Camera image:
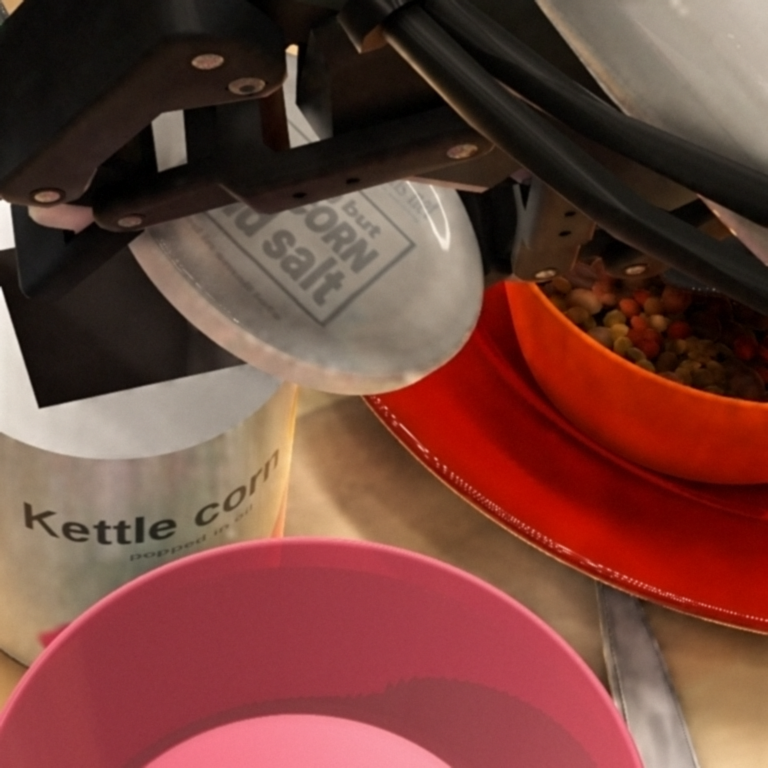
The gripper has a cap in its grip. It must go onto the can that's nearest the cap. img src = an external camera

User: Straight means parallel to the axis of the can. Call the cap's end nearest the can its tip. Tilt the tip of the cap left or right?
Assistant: Right

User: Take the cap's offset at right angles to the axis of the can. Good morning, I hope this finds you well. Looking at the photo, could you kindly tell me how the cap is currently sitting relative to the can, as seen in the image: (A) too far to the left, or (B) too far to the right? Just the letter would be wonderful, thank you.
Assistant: B

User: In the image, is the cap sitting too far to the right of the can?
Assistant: Yes
